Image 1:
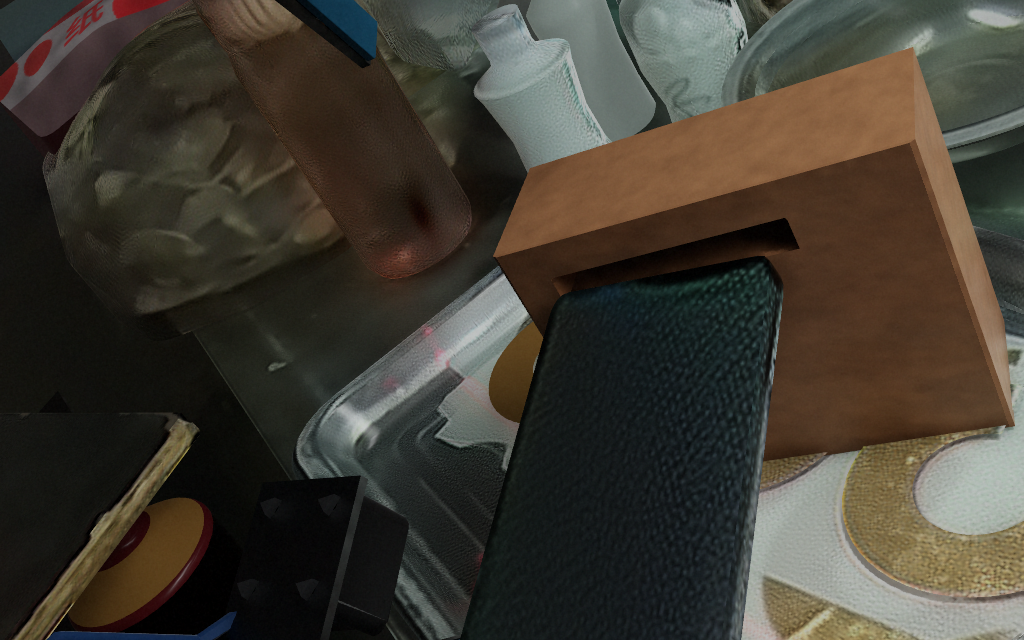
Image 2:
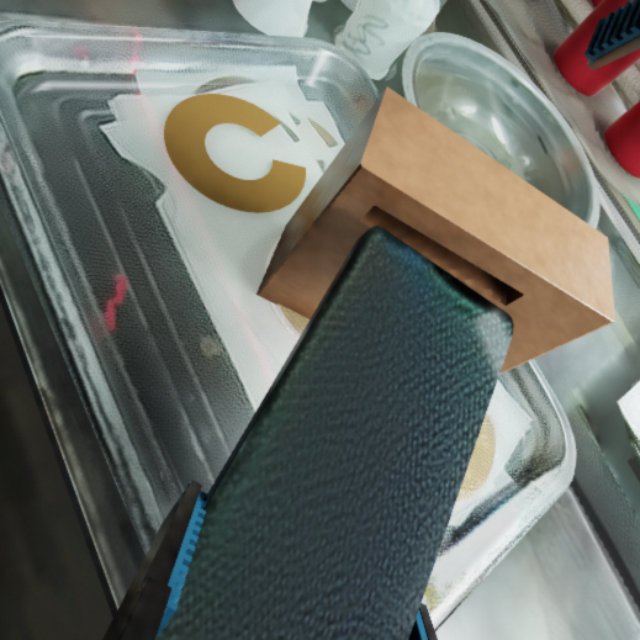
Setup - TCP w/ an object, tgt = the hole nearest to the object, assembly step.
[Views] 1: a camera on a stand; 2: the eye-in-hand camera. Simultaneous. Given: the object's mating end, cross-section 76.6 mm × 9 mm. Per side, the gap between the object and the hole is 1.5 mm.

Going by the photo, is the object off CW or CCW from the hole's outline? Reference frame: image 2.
It's off 3° CCW.
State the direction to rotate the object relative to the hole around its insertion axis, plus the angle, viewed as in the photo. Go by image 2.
clockwise, 3°
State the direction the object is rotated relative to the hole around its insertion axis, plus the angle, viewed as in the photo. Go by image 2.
counterclockwise, 3°
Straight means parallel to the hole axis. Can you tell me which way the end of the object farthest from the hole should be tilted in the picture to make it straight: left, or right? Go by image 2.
Right
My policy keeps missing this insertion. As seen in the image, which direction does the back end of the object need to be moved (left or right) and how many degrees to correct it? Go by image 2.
Right, 13 degrees
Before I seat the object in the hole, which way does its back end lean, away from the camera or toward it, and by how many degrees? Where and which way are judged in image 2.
Away from the camera, by 8 degrees.
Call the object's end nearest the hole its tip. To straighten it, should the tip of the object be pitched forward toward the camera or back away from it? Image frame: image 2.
The tip should be pitched back away from the camera.
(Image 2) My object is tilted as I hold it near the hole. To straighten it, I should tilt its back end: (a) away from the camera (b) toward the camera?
b
